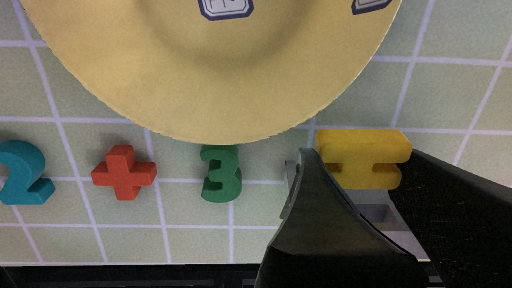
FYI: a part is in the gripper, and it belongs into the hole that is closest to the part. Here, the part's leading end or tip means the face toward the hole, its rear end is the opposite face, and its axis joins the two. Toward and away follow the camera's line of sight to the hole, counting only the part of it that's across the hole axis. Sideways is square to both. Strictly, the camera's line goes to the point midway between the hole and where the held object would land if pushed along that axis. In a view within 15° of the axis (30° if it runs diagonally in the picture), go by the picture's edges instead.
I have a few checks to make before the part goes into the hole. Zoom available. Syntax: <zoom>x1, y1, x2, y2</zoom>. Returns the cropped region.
<zoom>280, 80, 480, 280</zoom>
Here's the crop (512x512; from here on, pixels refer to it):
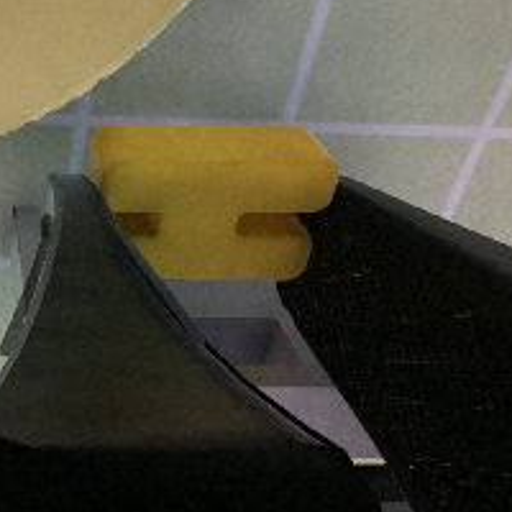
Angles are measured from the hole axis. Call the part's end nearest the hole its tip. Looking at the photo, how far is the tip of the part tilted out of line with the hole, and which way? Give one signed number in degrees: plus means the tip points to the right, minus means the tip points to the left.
-3°
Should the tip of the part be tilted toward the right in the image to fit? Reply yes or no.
yes
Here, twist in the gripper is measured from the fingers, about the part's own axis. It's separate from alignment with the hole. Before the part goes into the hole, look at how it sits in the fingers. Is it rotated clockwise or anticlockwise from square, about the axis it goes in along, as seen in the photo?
It's rotated clockwise from square.
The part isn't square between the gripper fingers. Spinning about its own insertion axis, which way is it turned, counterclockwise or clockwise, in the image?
clockwise
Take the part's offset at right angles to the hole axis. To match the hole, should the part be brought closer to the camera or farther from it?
Farther
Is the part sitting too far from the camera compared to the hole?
No
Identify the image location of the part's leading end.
(183, 258)
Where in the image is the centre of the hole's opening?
(190, 340)
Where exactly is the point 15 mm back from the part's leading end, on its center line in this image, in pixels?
(202, 184)
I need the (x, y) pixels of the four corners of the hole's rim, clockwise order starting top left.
(86, 317), (275, 317), (304, 365), (98, 364)
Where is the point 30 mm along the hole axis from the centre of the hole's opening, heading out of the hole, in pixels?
(219, 196)
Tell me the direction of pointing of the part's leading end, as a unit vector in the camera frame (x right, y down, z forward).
[0.01, 0.84, 0.55]
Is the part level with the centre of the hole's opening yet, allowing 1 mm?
no
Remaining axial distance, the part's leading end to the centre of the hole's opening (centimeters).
1.86 cm
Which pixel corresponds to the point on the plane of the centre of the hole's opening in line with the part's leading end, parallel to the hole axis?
(167, 344)
